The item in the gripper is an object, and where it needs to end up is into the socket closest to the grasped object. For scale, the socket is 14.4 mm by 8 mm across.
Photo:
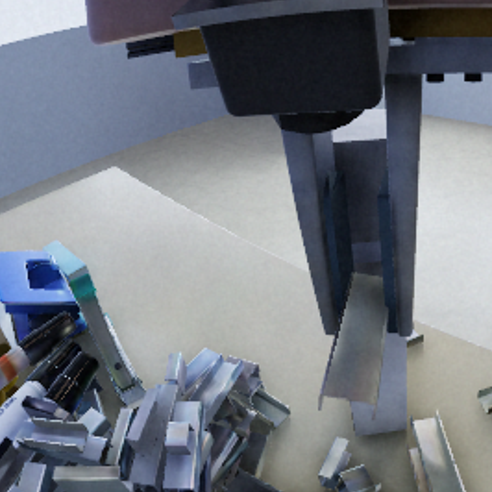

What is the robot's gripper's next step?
Swing the object's tail end 13° to the right and 4° away from the viewer, pivoting on its leading end. Roll it 10° anticlockwise, as seen from its tail end. Move the object 2.7 mm to the right. Then slide it straight in.
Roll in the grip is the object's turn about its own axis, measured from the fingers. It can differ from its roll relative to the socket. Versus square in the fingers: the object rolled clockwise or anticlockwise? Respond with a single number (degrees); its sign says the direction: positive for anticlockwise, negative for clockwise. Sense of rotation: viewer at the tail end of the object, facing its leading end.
-12
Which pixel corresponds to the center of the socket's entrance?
(372,252)
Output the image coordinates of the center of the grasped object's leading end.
(371,283)
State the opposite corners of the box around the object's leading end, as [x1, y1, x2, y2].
[349, 271, 392, 295]
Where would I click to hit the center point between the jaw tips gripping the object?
(371,312)
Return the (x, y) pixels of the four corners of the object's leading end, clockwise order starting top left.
(351,271), (392,278), (390,295), (349,288)
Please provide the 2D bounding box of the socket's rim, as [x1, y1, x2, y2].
[350, 239, 393, 263]
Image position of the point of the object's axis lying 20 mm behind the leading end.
(362,325)
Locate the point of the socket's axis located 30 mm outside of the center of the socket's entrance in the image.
(386,308)
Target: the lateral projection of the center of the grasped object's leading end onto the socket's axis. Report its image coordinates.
(379,280)
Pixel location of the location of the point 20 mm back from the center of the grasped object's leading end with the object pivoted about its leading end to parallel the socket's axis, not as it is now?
(381,327)
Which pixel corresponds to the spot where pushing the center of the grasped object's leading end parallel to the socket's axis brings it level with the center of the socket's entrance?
(364,254)
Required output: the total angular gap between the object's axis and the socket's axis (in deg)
14°
